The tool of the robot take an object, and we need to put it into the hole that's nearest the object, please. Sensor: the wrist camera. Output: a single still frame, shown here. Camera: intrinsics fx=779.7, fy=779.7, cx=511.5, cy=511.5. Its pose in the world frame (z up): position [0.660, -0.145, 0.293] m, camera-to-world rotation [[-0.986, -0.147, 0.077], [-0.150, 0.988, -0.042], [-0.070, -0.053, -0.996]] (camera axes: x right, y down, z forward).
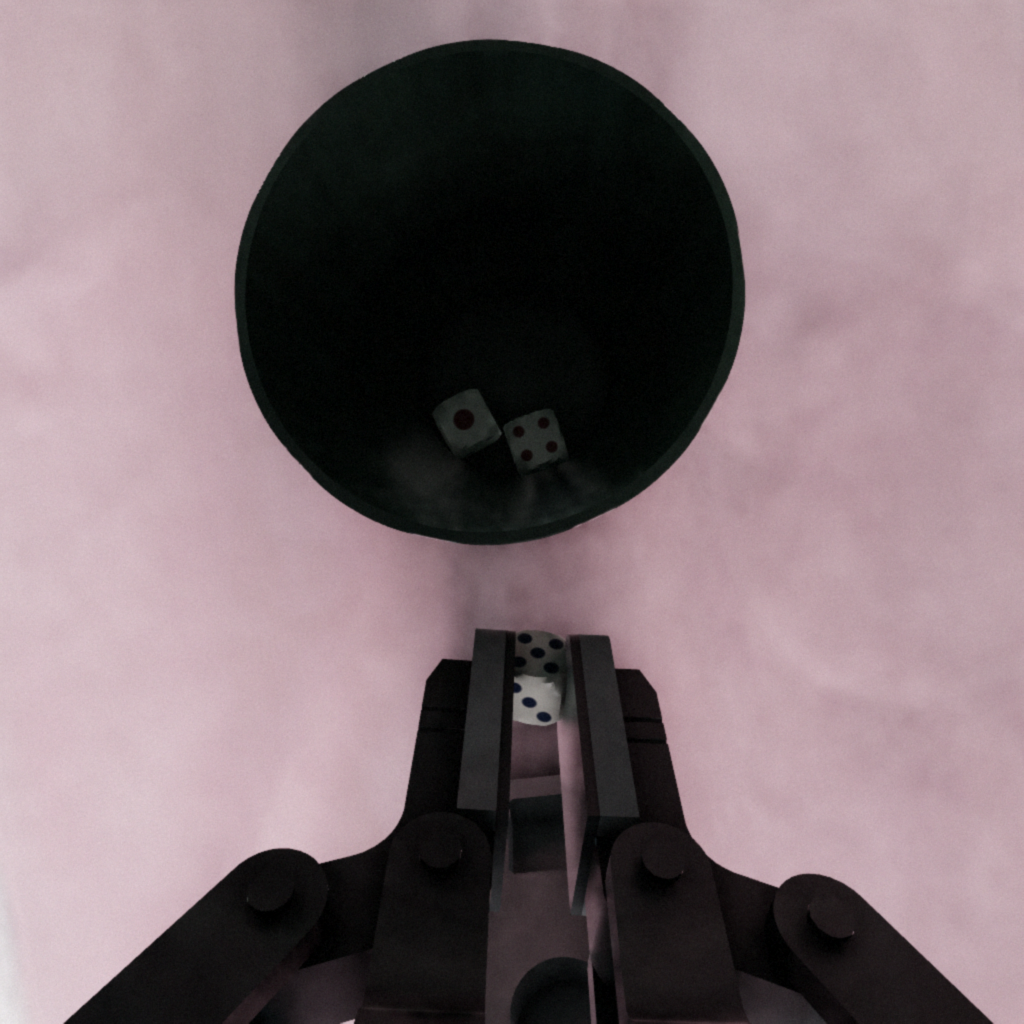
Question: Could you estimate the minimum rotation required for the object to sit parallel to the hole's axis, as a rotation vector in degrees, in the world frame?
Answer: [3, 7, 9]
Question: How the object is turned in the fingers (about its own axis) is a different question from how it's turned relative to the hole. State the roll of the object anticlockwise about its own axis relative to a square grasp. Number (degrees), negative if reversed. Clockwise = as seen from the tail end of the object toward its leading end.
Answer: -10
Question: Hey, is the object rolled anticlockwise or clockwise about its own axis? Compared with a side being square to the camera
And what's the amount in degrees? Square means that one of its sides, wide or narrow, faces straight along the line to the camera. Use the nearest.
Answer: 5 degrees clockwise
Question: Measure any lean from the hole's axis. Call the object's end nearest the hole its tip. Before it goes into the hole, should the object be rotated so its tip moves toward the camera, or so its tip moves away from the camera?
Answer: It should be rotated so its tip moves toward the camera.
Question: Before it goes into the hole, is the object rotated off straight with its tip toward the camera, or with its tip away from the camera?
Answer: It's rotated with its tip away from the camera.
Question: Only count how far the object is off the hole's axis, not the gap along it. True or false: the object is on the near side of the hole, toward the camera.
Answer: False
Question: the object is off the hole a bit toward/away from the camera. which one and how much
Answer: away, 1.7 mm
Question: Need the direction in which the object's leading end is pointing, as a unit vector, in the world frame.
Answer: [-0.02, 0.79, -0.61]
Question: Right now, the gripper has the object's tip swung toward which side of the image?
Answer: Left
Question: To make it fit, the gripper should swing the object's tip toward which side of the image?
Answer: Right
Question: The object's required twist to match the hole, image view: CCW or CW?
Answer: CCW
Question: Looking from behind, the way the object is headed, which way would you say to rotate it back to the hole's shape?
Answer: Counterclockwise.
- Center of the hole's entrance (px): [551, 830]
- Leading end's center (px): [532, 700]
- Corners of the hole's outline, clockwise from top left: [508, 799], [590, 791], [599, 865], [508, 874]
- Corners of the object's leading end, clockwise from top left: [506, 670], [569, 682], [560, 732], [493, 719]
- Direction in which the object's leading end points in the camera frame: [-0.06, 0.82, 0.57]
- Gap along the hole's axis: 33.1 mm
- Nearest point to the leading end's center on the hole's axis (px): [530, 707]
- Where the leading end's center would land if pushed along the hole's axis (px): [553, 822]
